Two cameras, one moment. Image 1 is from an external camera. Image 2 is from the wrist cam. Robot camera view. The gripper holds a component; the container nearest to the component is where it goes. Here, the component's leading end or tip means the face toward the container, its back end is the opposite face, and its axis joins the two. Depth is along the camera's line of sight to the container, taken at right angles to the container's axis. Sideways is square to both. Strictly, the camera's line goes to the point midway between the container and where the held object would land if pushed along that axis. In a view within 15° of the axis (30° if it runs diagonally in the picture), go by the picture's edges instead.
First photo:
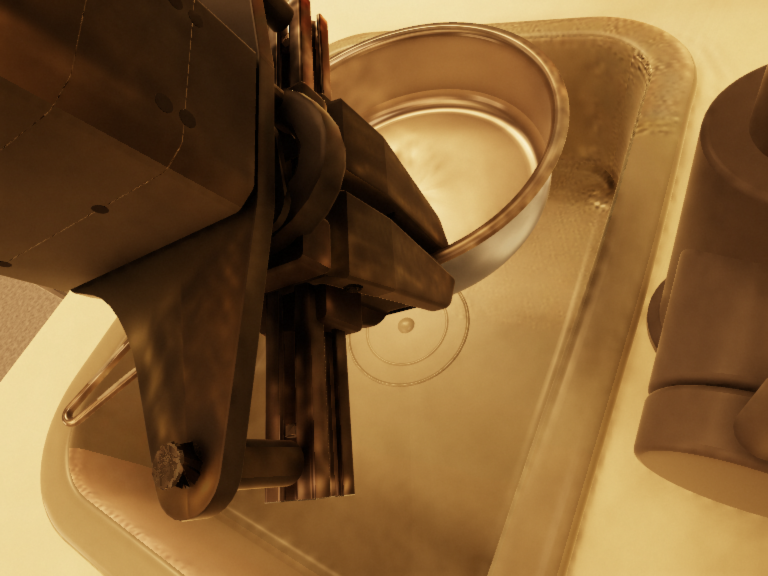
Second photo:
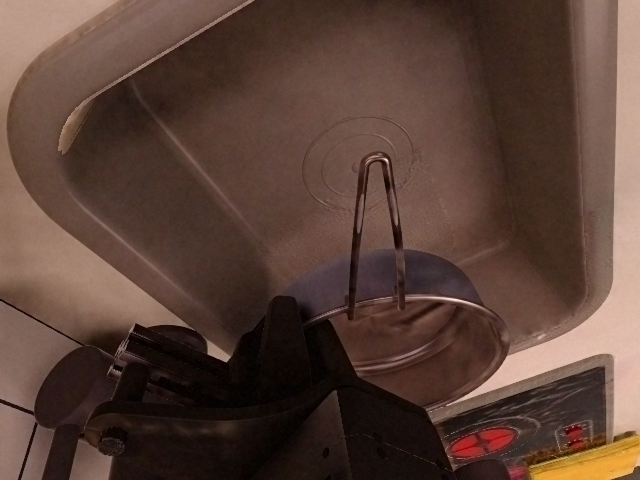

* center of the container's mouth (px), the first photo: (353, 245)
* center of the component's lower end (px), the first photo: (412, 196)
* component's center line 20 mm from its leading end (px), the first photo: (394, 153)
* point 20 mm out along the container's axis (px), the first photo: (328, 209)
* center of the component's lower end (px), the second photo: (369, 313)
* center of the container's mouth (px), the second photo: (388, 260)
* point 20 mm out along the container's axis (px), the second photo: (402, 299)
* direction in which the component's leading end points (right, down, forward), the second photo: [-0.11, -0.71, 0.70]
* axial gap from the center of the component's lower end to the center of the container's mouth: 7 mm
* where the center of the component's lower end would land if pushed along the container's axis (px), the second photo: (365, 300)
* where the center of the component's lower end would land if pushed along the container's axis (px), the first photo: (418, 209)

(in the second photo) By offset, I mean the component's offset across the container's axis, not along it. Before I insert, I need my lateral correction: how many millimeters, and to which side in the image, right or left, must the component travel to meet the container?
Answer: 14 mm, right

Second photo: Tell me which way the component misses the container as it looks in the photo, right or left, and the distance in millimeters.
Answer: Left, 14 millimeters

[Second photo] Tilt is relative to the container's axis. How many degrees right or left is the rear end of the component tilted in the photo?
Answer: 2° left.

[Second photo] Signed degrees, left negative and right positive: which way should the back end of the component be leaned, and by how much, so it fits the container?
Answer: +2°

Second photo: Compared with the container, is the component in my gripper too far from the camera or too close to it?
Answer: It's too far from the camera.
